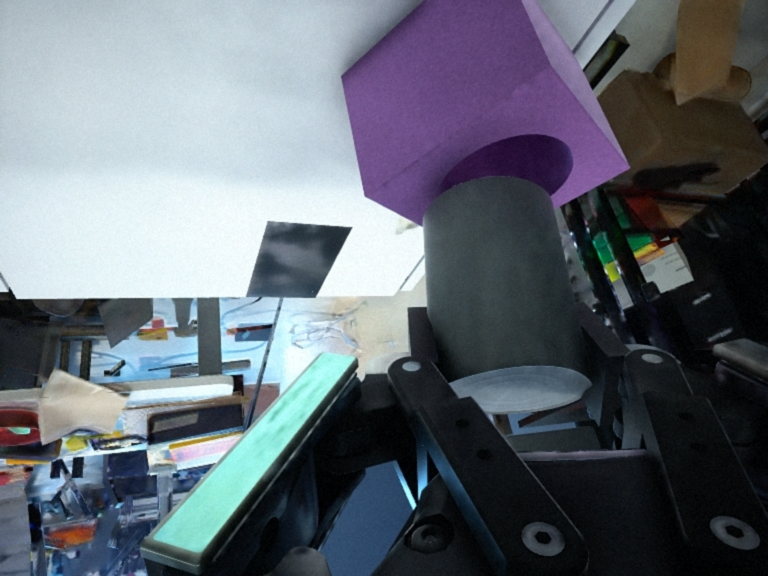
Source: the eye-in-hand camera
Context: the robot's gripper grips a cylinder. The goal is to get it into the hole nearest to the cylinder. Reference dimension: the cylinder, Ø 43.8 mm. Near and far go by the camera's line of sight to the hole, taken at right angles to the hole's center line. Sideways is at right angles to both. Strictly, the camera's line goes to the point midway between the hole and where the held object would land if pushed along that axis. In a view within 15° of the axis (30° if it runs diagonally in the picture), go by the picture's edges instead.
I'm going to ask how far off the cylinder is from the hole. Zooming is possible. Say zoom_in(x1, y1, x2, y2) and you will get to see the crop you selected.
zoom_in(260, 110, 650, 500)
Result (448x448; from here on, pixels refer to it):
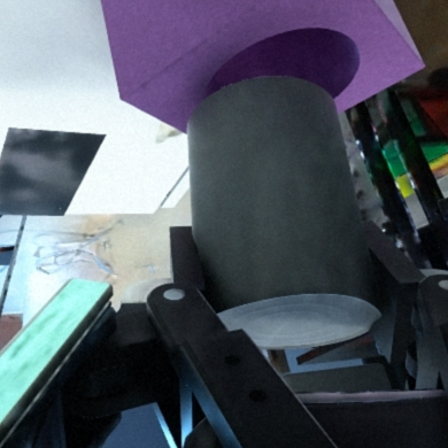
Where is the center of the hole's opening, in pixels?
(280,84)
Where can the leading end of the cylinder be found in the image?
(260,123)
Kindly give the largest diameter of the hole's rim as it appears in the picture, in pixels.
163 px
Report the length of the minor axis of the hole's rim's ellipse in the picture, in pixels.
87 px
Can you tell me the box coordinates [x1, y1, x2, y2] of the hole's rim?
[204, 28, 359, 129]
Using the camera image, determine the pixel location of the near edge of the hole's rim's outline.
(267,36)
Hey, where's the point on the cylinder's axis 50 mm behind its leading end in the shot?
(282,279)
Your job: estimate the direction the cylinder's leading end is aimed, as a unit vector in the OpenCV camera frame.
[-0.02, -0.87, 0.50]
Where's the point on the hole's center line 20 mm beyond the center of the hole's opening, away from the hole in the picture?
(300,139)
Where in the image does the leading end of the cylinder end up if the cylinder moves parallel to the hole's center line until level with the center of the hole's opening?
(250,92)
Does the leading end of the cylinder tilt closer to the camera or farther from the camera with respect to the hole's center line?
Farther
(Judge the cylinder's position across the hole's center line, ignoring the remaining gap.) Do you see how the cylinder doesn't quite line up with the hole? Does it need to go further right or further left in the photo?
It needs to go further right.
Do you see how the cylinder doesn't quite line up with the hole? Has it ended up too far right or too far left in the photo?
It's ended up too far left.
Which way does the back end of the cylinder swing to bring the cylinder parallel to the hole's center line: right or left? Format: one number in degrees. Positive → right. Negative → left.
7
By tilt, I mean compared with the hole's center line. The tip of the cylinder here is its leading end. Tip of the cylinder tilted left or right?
Right
